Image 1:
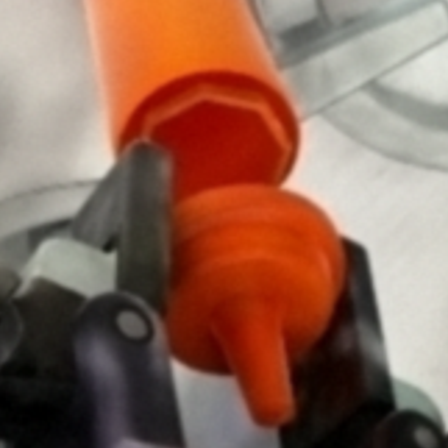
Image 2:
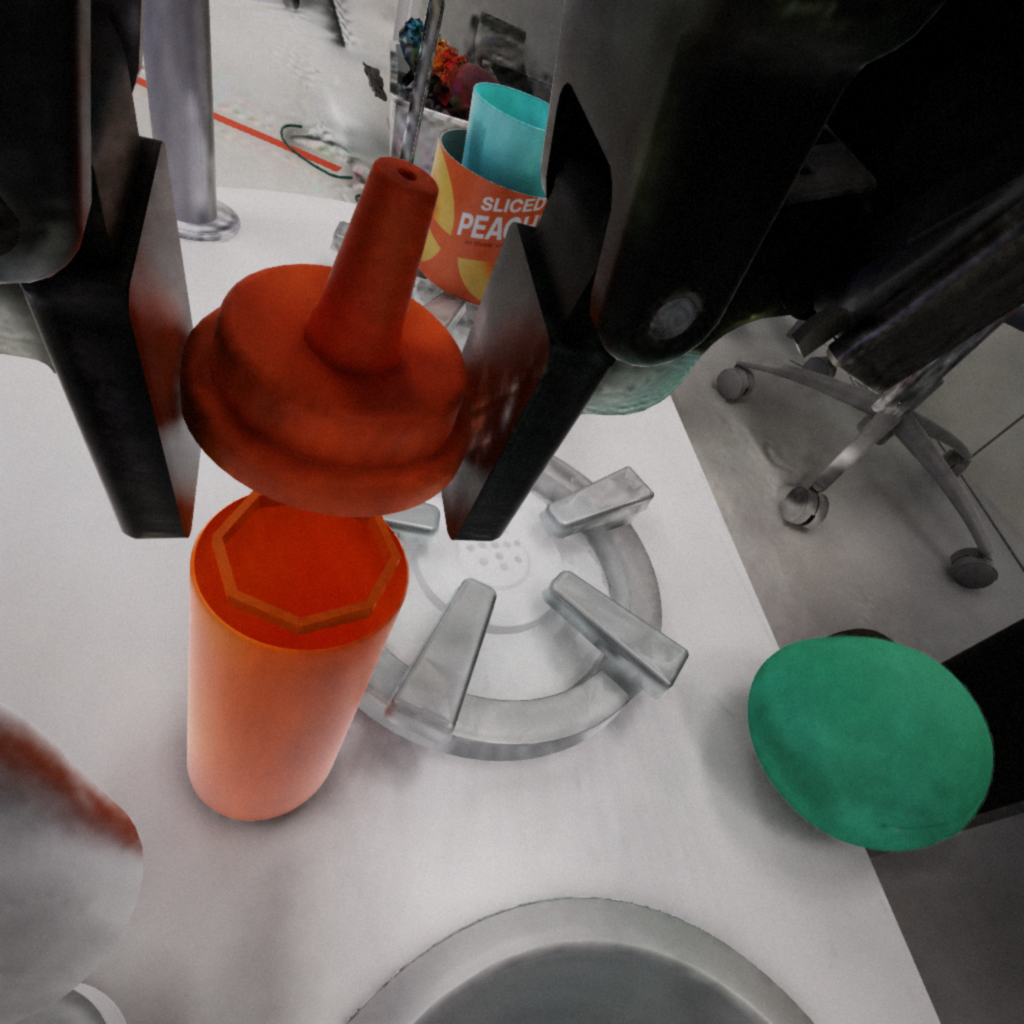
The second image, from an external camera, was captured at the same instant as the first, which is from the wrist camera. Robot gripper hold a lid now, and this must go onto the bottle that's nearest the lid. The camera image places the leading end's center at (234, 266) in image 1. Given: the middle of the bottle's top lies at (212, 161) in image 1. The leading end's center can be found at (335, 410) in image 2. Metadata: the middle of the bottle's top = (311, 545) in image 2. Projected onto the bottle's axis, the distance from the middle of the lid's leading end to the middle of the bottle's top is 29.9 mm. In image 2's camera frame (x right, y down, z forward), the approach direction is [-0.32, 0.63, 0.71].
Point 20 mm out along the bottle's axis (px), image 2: (322, 462)
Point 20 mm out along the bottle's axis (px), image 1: (224, 227)
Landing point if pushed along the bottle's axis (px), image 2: (316, 546)
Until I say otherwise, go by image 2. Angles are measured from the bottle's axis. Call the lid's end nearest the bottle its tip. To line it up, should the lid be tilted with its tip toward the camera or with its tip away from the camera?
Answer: Tilt it 3° with its tip toward the camera.
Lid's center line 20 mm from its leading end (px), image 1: (251, 358)
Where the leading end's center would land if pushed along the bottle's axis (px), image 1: (216, 163)
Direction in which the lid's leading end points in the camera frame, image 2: [-0.38, 0.58, 0.72]
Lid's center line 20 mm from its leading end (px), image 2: (366, 274)
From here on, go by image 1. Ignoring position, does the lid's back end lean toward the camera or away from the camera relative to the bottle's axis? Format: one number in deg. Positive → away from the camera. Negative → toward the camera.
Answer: +4
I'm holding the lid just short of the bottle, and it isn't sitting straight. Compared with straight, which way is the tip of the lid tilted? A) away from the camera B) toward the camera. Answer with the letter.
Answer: B
